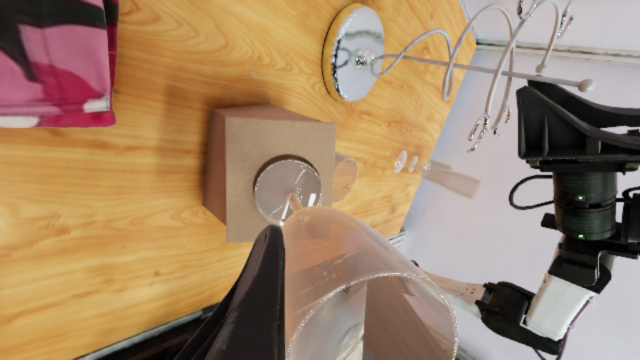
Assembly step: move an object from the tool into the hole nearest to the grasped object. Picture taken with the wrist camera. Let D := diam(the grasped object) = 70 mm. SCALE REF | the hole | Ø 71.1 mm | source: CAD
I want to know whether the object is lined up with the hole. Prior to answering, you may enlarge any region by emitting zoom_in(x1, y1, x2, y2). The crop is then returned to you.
zoom_in(140, 90, 410, 360)
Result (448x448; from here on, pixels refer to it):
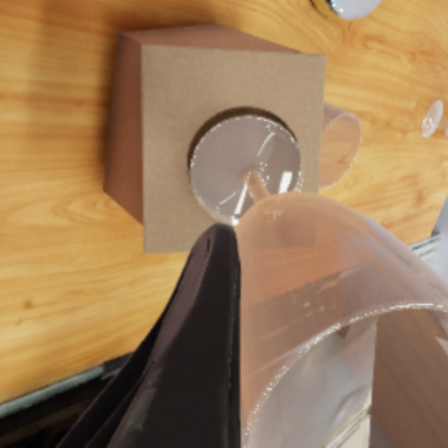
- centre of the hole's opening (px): (245, 163)
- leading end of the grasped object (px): (248, 171)
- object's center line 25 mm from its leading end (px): (253, 181)
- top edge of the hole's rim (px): (244, 106)
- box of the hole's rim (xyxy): [186, 106, 300, 218]
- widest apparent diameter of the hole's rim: 115 px
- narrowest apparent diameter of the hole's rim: 110 px
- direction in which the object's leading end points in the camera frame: [-0.22, -0.17, 0.96]
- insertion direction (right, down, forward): [-0.22, -0.19, 0.96]

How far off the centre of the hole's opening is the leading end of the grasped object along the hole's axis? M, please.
Unclear when looking along the axis: about 0.0000 to 0.0100 m. A look from the side would settle it.
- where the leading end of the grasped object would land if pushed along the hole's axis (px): (247, 170)

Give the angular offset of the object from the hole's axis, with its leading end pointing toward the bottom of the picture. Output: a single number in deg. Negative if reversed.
+1

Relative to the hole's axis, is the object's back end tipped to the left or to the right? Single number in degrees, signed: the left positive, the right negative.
0

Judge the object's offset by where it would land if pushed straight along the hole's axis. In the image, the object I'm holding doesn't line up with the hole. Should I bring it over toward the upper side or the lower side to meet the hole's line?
upper

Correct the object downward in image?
No
